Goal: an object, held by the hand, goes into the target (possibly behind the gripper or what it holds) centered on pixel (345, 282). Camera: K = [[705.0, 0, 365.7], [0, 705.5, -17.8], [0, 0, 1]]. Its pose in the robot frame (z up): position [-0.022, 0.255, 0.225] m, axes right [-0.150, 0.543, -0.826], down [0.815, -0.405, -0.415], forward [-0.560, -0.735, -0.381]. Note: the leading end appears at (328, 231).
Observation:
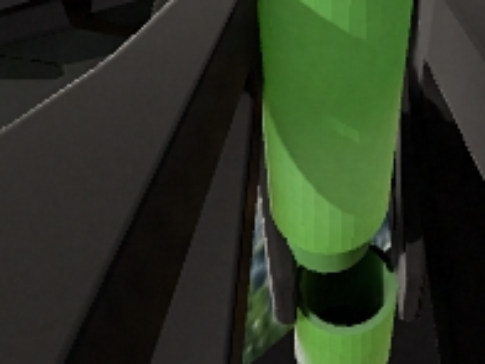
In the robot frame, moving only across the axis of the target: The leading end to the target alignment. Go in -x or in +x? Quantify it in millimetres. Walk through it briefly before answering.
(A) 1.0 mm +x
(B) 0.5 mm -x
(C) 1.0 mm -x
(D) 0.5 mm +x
Move right ≈ 3.2 mm, along [-0.14, 0.51, -0.85]
Move away from the camera ≈ -1.5 mm, along [-0.94, -0.34, -0.04]
x: 3.2 × -0.14 + -1.5 × -0.94 = 1.0 mm
Answer: A
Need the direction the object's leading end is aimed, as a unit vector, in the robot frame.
[0.25, -0.81, -0.53]
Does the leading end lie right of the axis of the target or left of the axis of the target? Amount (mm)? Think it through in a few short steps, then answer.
Leading end at (328, 231), target at (345, 282)
Gap along the axis ≈ 13.4 mm
Pushed straight in, it lands at (327, 273)
Its miss has a component of 17.5 px left
Scale that way ≈ 5.54 px/mm
Offset = 17.5 / 5.54 = 3.2 mm
Answer: left, 3.2 mm
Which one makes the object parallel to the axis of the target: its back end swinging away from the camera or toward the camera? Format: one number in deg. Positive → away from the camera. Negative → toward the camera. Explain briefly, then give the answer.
Leading end at (328, 231)
50 mm back along its center line: (332, 21)
If it were straight, that would be at (332, 3)
The difference has a component of 17.3 px toward the camera
At about 5.17 px/mm, that's 17.3 / 5.17 = 3.3 mm
Its back end leans asin(3.3 / 50) = 4° that way, so its leading end points away from the camera
Answer: +4
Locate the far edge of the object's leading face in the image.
(330, 192)
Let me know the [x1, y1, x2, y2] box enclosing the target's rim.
[300, 242, 389, 325]
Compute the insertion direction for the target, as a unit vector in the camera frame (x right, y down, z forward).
[-0.04, 0.79, 0.61]
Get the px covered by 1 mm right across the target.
5.6
